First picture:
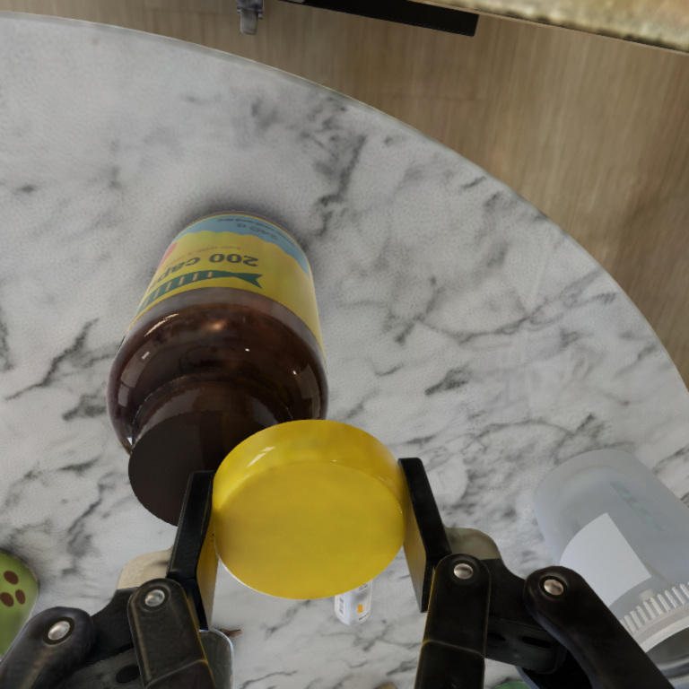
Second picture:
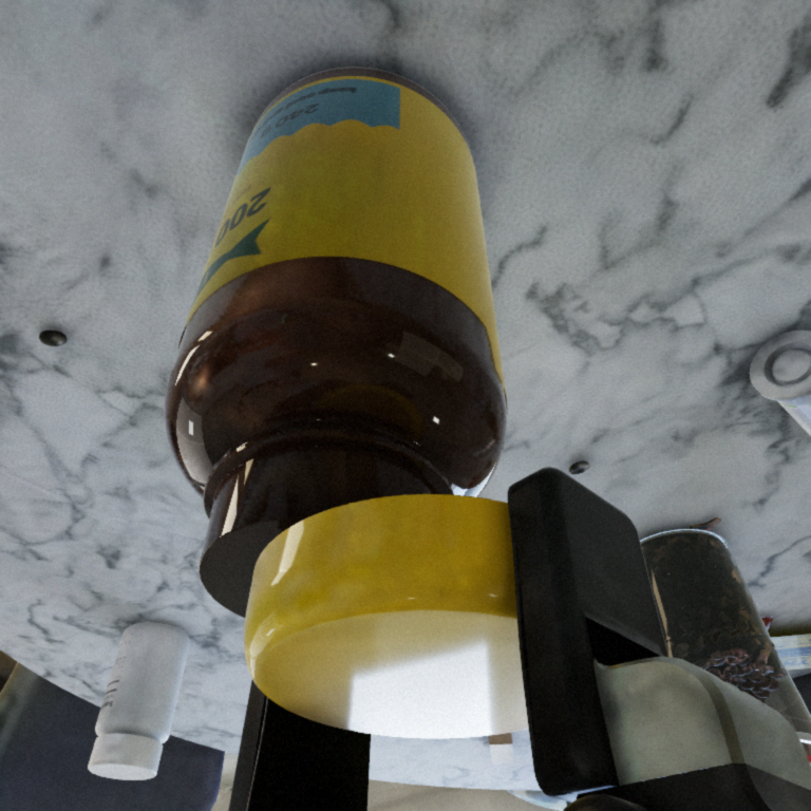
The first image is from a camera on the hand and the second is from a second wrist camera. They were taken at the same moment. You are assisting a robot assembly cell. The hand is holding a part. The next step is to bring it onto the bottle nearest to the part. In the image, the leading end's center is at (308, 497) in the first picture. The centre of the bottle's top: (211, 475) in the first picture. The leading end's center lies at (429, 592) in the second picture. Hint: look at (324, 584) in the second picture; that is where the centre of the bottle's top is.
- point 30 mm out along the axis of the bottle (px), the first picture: (200, 553)
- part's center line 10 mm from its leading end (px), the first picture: (310, 522)
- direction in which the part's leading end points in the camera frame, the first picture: [-0.10, -0.47, 0.88]
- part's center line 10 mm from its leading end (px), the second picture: (430, 653)
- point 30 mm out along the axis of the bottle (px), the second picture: (309, 748)
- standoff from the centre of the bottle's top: 12 mm
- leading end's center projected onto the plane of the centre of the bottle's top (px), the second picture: (428, 525)
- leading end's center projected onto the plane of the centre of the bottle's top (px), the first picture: (306, 468)
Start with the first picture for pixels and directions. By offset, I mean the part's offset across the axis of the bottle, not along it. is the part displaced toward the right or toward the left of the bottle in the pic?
toward the right
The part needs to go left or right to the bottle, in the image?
Left
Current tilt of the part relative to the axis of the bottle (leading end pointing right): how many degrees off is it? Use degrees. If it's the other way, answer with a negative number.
1
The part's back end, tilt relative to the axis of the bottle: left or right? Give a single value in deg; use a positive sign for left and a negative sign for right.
1
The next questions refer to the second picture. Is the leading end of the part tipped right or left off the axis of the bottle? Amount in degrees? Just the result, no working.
right, 1 deg
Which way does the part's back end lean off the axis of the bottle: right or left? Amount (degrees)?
left, 1 deg
